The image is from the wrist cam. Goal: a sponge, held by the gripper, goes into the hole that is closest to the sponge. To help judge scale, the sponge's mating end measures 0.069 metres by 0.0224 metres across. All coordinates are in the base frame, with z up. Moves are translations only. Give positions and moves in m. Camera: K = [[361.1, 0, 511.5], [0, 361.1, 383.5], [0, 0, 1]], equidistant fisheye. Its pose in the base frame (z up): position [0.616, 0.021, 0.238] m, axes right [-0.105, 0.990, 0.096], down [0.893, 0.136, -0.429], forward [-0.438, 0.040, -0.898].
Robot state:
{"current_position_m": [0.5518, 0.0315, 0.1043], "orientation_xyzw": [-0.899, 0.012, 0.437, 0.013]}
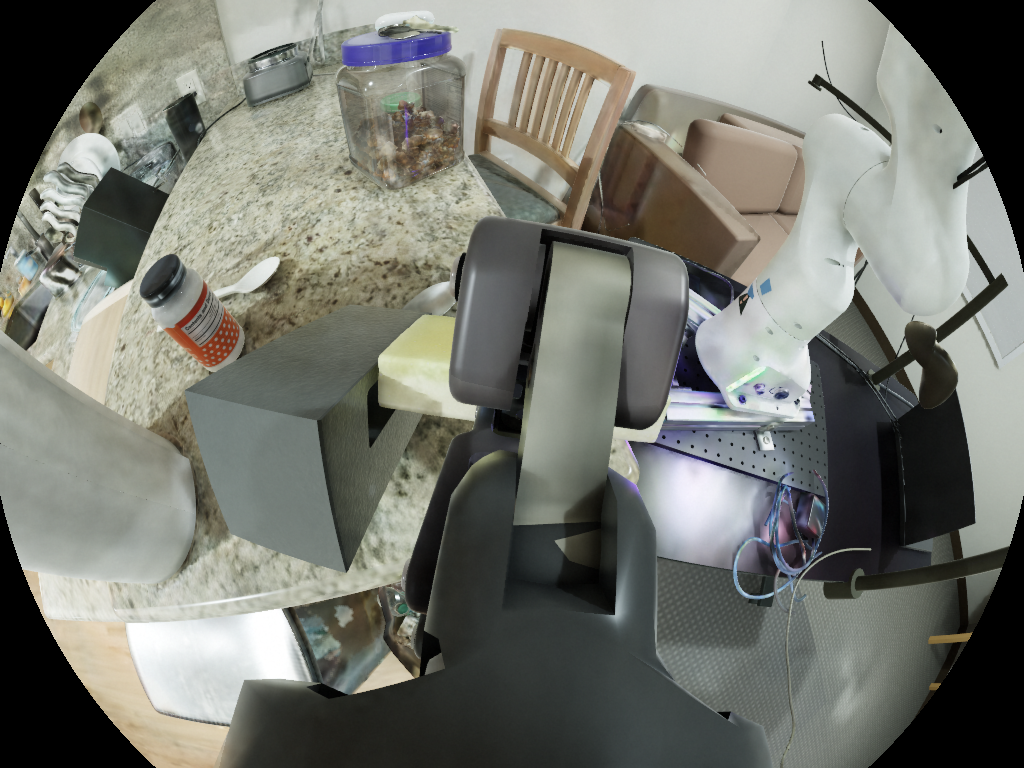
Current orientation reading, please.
[-0.899, 0.012, 0.437, 0.013]
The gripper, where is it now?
[0.5518, 0.0315, 0.1043]
